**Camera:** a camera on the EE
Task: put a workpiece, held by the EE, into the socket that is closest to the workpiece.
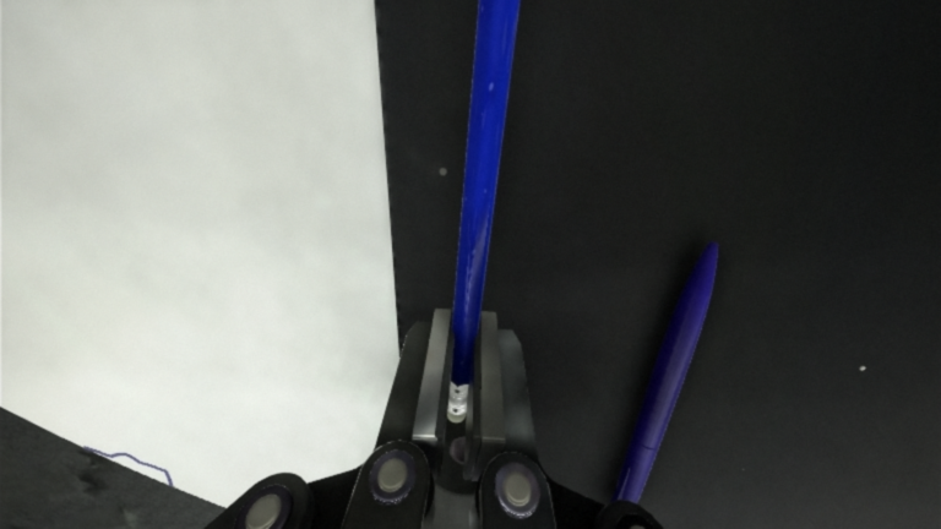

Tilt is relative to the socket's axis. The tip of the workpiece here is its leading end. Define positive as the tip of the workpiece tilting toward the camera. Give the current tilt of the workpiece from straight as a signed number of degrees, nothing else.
-6

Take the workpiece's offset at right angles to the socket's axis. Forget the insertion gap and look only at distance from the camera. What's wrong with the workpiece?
Too far from the camera.

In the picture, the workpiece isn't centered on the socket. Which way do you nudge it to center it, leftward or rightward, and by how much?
Rightward, 3.6 mm
